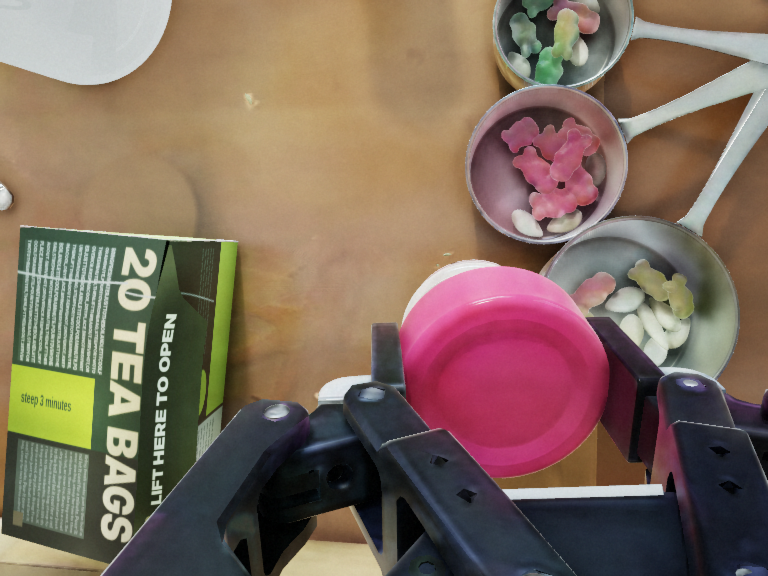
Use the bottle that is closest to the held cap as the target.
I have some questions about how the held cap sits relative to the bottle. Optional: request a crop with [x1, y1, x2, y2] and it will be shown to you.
[340, 220, 640, 520]
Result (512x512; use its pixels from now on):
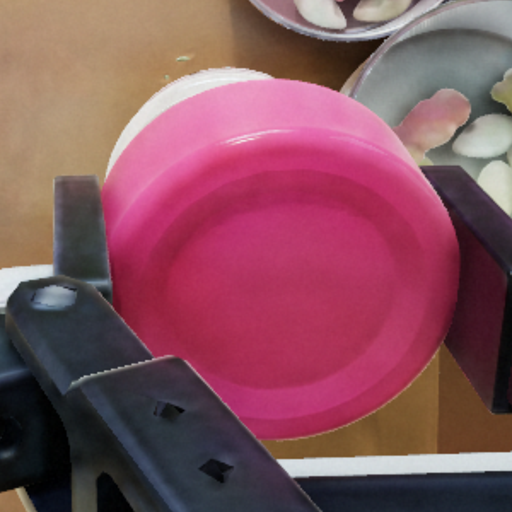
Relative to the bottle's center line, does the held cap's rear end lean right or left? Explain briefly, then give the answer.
Leading end at (258, 233)
20 mm back along its center line: (282, 300)
If it were straight, that would be at (263, 255)
The difference has a component of 19.7 px right
At about 7.19 px/mm, that's 19.7 / 7.19 = 2.7 mm
Its rear end leans asin(2.7 / 20) = 8° that way, so its leading end points left
Answer: right
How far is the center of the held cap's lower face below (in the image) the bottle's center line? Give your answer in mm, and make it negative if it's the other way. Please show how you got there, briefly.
Leading end at (258, 233), bottle at (229, 201)
Gap along the axis ≈ 41.1 mm
Pushed straight on, it lands at (249, 201)
Its miss has a component of 0.7 px up in the image
Scale that way ≈ 4.99 px/mm
Offset = 0.7 / 4.99 = 0.1 mm
Answer: -0.1
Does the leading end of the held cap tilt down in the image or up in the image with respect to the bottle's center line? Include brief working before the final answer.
Leading end at (258, 233)
20 mm back along its center line: (282, 300)
If it were straight, that would be at (263, 255)
The difference has a component of 46.7 px down in the image
At about 7.01 px/mm, that's 46.7 / 7.01 = 6.7 mm
Its rear end leans asin(6.7 / 20) = 20° that way, so its leading end points up in the image
Answer: up
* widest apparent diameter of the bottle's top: 247 px
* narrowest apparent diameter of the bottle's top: 239 px
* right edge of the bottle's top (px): (355, 203)
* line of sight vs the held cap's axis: 30 degrees
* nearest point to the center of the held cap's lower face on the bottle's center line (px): (233, 233)
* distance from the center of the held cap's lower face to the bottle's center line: 3.9 mm
